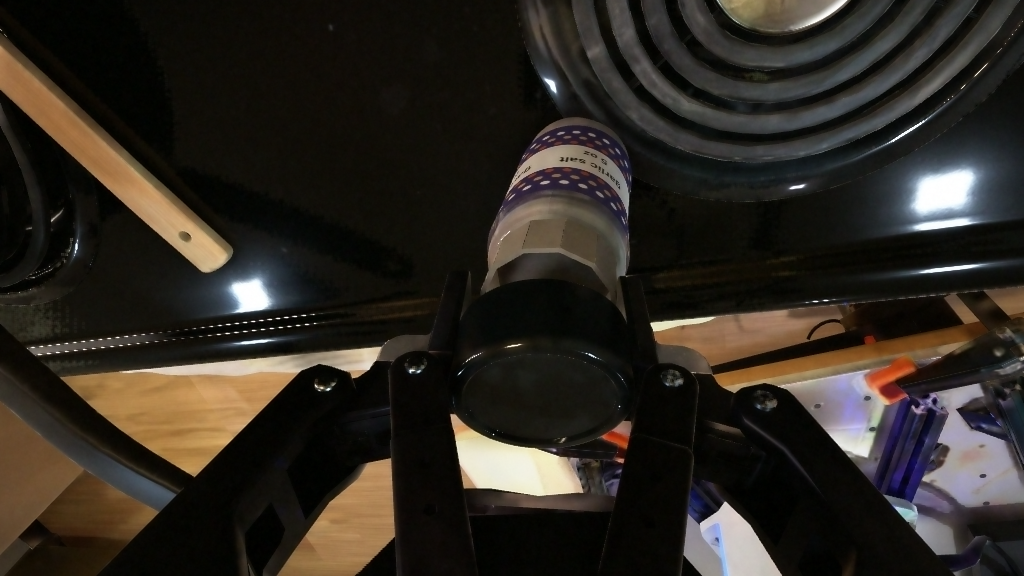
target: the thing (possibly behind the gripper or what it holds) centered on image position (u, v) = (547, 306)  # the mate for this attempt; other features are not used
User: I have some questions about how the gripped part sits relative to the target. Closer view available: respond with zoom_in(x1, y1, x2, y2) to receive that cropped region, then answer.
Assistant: zoom_in(390, 160, 650, 420)
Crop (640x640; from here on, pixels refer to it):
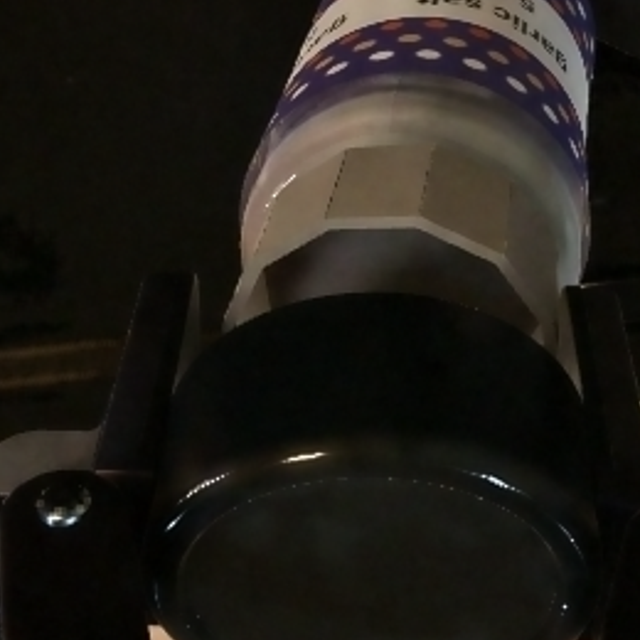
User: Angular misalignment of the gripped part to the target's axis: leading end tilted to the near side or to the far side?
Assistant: near side
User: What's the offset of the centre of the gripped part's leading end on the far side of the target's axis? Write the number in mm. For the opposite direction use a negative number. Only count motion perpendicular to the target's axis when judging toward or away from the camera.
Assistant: 0
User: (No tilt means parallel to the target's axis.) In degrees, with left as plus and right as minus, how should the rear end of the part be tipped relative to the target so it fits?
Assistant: +7°
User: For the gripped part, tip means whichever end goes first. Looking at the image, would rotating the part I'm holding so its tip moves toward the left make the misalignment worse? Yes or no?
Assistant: Yes
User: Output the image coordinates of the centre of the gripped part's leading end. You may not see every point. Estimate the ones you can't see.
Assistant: [378, 435]
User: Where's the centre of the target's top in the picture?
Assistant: [387, 361]
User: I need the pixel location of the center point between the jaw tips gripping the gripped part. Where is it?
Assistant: [377, 335]
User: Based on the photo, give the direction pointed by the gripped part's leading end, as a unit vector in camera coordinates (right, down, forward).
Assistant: [0.07, -0.70, 0.71]
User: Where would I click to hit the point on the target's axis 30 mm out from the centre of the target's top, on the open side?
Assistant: [350, 540]
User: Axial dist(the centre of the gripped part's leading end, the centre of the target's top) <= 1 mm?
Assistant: no
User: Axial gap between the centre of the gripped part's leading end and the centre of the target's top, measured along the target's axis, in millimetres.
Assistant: 13 mm
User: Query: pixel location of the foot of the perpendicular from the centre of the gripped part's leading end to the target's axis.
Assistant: [373, 430]
